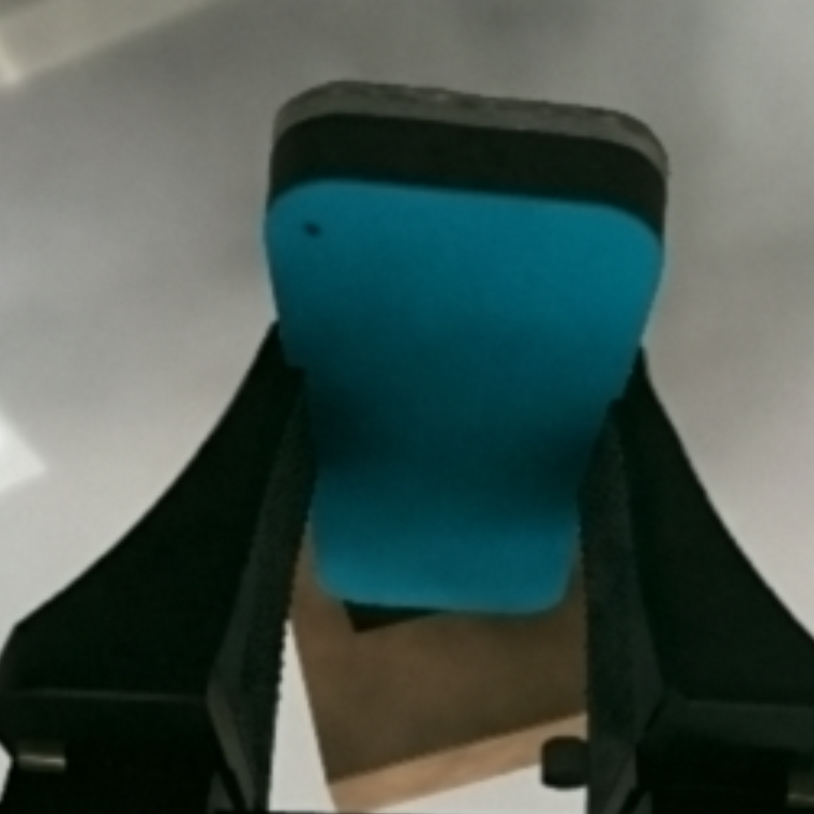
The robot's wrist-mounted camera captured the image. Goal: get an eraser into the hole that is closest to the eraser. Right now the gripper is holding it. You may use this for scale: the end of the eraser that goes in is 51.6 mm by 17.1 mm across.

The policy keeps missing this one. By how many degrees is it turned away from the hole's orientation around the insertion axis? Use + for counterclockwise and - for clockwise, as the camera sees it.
-18°

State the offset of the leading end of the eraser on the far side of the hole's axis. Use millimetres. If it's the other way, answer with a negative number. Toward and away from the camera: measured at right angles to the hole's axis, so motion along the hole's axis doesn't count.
-12.0

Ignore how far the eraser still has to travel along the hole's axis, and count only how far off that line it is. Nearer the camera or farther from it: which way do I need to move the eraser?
Farther from it.

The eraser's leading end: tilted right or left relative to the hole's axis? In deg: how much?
left, 2 deg

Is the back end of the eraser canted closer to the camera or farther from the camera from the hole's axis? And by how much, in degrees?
farther, 2 deg

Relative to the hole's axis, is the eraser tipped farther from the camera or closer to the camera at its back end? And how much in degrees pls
farther, 2 deg

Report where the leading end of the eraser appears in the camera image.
(442, 573)

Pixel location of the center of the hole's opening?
(454, 567)

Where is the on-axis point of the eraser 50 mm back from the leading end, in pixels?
(452, 435)

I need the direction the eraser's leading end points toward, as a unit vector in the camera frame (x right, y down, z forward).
[-0.10, 0.48, 0.87]

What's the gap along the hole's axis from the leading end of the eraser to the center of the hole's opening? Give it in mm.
20.9 mm

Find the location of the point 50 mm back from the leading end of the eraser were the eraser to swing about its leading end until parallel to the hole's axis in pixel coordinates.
(444, 442)

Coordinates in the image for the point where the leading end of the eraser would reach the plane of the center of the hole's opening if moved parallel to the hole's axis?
(442, 614)
